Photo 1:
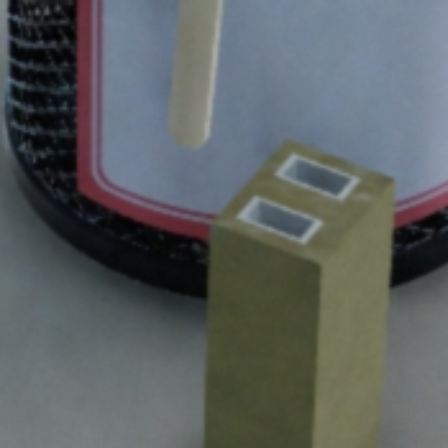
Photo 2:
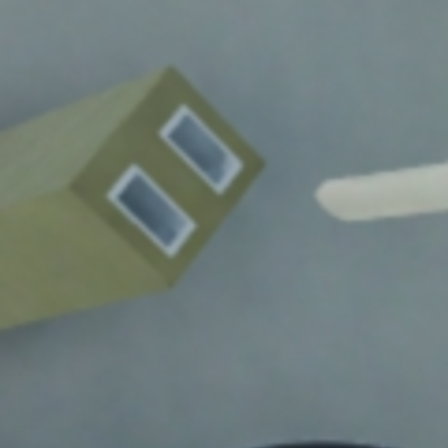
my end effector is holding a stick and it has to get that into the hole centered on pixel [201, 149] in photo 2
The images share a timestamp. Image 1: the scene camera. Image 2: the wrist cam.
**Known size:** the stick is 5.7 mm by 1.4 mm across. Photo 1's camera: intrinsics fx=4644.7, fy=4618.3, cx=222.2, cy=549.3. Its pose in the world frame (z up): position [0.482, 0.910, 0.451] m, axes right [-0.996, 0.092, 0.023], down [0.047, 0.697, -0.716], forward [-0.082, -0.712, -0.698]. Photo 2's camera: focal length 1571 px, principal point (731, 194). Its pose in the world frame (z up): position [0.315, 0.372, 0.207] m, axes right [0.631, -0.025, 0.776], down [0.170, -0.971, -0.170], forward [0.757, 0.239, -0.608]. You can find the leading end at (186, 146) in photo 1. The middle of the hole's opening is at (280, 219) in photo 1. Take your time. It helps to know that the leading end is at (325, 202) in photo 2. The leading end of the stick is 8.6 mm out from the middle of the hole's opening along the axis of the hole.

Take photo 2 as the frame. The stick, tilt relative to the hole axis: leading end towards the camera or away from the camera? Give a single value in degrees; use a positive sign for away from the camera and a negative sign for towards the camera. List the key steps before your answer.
If it were straight, the stick would be seen about 38° from end-on
It's seen about 32° from end-on
Its back end leans 38 - 32 = 6° towards the camera, so its leading end points away from the camera
Answer: 6
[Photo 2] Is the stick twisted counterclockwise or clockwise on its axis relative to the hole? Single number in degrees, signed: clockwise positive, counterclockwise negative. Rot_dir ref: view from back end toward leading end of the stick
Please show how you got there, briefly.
Across its leading end, its midline runs from (313, 189) to (338, 216)
Matched to the hole, that would run from (313, 189) to (338, 216)
So it's rolled about 0°
Answer: 0
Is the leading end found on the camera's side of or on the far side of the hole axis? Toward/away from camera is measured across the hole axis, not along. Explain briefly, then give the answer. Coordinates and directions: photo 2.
Photo 2: leading end at (325, 202), hole at (201, 149)
Photo 1: leading end at (186, 146), hole at (280, 219)
Let g be the gap along the axis, d the offset away from photo 2's camera, and s the offset downward in photo 2
s ≈ 10.7 mm
In photo 2 it looks 11.7 mm out along the axis: 0.57 g + 0.82 d - 0.04 s = 11.7
In photo 1 it looks 9.5 mm out along the axis: 0.76 g - 0.34 d + 0.55 s = 9.5
Solving: g = 8.7 mm, d = 8.8 mm
Answer: far side
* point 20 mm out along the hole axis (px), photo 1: (284, 106)
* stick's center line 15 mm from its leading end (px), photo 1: (196, 53)
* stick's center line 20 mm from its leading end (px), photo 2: (419, 190)
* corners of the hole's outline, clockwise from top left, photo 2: (187, 112), (235, 162), (216, 186), (166, 136)
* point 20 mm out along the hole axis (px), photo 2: (299, 117)
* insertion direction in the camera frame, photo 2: [-0.78, 0.17, 0.61]
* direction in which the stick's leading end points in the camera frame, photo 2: [-0.72, 0.08, 0.68]
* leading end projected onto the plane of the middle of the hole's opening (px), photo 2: (284, 214)
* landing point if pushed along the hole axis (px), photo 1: (185, 194)
